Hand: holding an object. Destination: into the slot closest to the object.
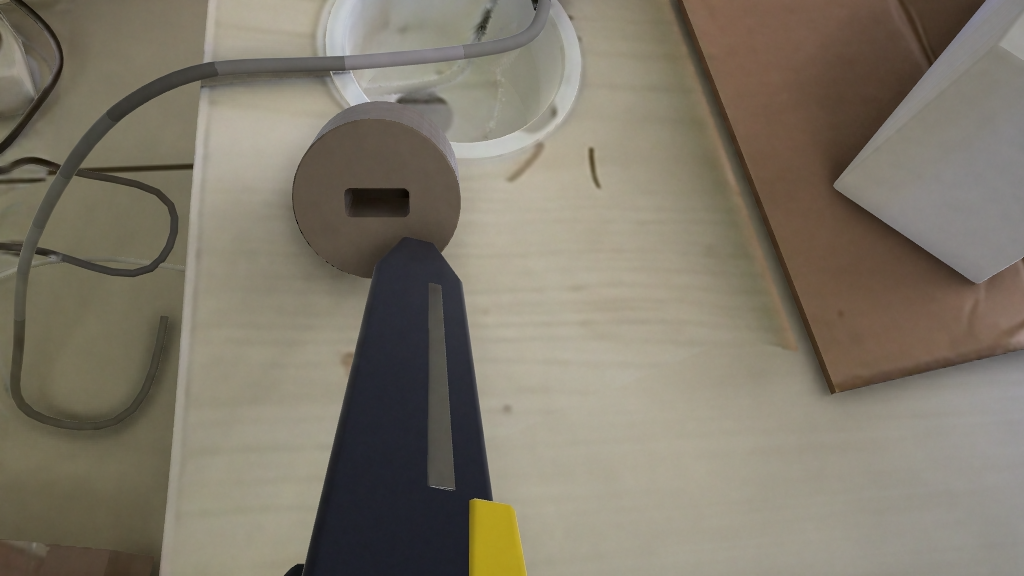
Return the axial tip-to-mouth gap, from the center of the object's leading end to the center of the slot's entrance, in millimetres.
4.6
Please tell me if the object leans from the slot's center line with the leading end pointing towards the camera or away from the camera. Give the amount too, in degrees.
1° towards
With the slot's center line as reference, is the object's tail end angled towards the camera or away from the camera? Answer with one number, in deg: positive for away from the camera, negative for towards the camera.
1
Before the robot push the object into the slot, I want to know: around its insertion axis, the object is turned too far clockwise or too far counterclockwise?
Too far clockwise
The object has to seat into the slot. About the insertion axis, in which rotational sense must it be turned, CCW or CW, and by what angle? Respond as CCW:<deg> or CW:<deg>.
CCW:15
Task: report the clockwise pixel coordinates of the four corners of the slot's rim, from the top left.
(343, 188), (409, 188), (409, 217), (345, 217)
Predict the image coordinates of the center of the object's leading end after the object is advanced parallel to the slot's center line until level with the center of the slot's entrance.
(418, 238)
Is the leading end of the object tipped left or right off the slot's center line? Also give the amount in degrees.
0°
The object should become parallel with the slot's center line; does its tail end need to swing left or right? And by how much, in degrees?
0°
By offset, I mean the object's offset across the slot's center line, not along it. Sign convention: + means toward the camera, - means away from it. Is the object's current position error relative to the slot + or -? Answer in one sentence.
The error is -.
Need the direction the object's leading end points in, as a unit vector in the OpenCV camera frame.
[-0.09, -0.40, 0.91]
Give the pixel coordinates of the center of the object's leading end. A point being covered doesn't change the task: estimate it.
(418, 244)
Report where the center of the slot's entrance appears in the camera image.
(377, 202)
